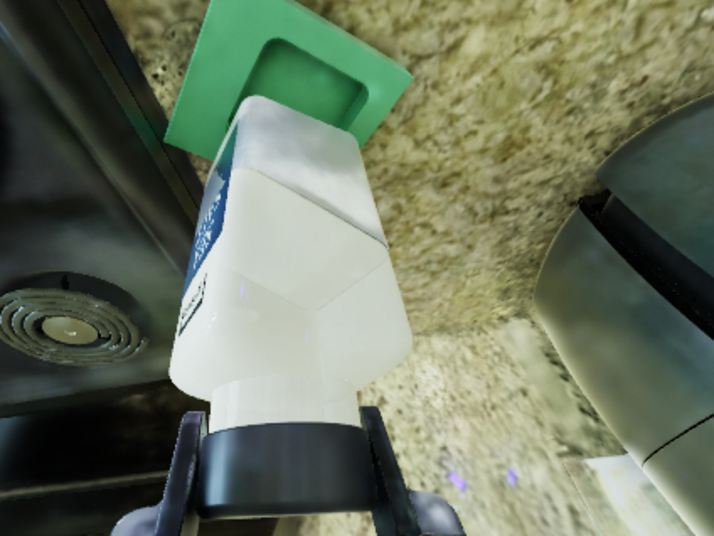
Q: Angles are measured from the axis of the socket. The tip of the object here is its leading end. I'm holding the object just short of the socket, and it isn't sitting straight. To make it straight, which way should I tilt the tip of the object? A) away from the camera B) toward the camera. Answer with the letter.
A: A
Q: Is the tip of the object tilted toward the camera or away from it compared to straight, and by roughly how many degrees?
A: Toward the camera, 8°
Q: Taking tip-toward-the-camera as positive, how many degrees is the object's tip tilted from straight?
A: 8 degrees
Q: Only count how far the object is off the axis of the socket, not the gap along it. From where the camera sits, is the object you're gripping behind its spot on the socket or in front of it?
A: Behind
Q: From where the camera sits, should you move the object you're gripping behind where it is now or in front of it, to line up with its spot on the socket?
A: In front
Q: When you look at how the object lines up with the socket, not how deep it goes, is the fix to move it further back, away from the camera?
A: No
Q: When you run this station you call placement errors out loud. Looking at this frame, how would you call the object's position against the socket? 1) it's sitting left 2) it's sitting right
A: 1
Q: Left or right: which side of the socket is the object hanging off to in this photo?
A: left
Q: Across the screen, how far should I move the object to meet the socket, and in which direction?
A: 12 mm to the right
